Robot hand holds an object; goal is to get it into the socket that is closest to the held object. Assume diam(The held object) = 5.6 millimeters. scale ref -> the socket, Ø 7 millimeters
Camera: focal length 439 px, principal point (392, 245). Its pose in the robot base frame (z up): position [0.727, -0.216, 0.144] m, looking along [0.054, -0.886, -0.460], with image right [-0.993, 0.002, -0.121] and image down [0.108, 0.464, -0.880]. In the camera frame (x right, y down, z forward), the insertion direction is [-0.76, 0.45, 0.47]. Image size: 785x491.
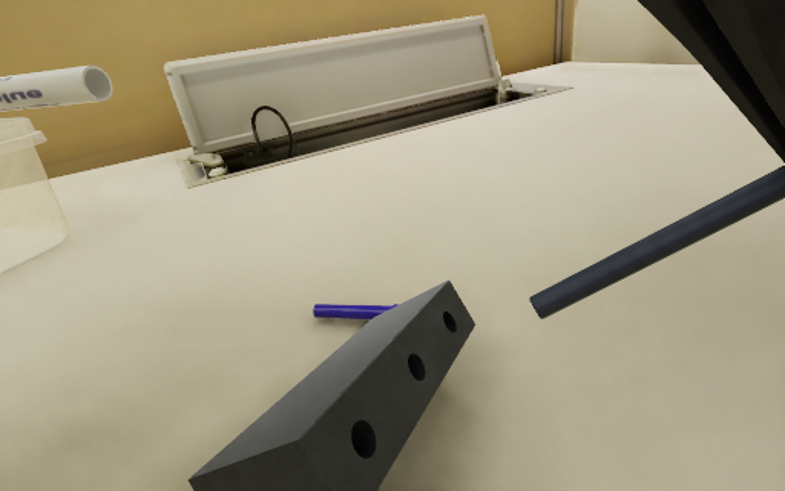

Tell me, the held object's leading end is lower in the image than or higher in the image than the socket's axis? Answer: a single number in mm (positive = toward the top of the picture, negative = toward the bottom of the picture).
2.1
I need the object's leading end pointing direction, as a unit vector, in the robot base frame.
[0.89, 0.02, -0.45]
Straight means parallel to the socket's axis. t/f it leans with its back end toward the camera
false
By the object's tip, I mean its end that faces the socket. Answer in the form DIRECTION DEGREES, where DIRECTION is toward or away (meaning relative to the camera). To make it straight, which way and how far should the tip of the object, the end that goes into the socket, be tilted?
away 13.8
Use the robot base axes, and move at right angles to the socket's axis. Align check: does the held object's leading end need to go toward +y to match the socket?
Yes
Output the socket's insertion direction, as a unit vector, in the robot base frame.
[0.83, -0.21, -0.52]
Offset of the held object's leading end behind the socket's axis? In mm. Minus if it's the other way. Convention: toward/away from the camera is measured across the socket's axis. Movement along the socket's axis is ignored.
3.3
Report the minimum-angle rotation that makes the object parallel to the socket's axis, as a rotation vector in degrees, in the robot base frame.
[-6, 6, -12]
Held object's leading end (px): (534, 308)
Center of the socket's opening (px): (416, 367)
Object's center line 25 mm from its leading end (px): (643, 253)
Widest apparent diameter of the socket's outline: 29 px
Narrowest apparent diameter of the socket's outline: 15 px
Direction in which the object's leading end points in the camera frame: [-0.83, 0.50, 0.24]
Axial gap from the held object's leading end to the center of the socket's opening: 32.6 mm
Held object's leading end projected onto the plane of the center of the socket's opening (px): (419, 356)
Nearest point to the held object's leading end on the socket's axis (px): (535, 319)
